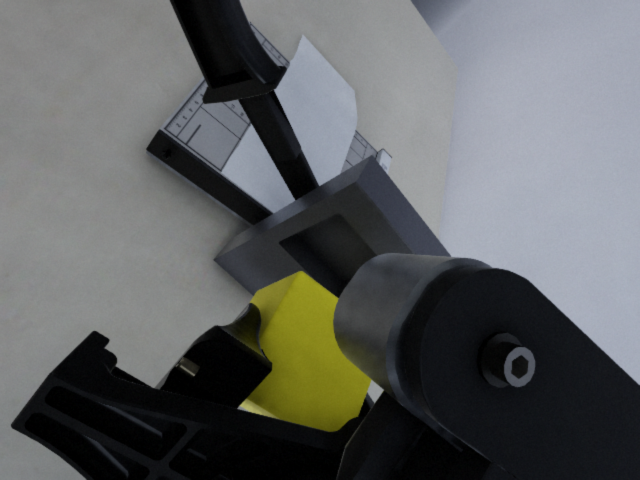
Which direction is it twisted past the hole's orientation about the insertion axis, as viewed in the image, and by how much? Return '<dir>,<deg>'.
counterclockwise,8
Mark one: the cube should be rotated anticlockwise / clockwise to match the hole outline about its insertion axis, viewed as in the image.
clockwise
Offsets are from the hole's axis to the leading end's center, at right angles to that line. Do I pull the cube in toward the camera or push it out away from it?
Push it out away from the camera, 4.6 mm.
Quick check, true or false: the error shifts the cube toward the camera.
True
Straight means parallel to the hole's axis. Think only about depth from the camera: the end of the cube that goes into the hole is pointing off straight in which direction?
Toward the camera
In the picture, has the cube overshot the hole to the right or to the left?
It has overshot to the right.
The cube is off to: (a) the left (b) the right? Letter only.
b
